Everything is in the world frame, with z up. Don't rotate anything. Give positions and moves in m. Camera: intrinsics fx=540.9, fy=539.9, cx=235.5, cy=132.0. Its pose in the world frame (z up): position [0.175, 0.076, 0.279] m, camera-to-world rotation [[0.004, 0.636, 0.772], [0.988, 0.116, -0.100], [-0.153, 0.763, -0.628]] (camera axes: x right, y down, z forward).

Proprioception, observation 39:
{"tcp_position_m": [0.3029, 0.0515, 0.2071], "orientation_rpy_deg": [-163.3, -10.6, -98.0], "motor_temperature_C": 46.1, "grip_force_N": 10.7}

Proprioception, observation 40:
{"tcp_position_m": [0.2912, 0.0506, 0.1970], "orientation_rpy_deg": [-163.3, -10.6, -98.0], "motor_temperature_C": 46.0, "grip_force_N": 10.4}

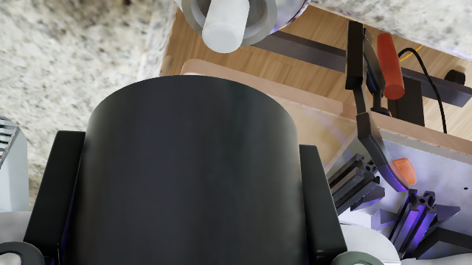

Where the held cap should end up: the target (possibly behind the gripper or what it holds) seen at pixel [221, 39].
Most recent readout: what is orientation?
[-163.3, -10.6, -98.0]

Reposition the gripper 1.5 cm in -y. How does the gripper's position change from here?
[0.0000, -0.0150, 0.0000]
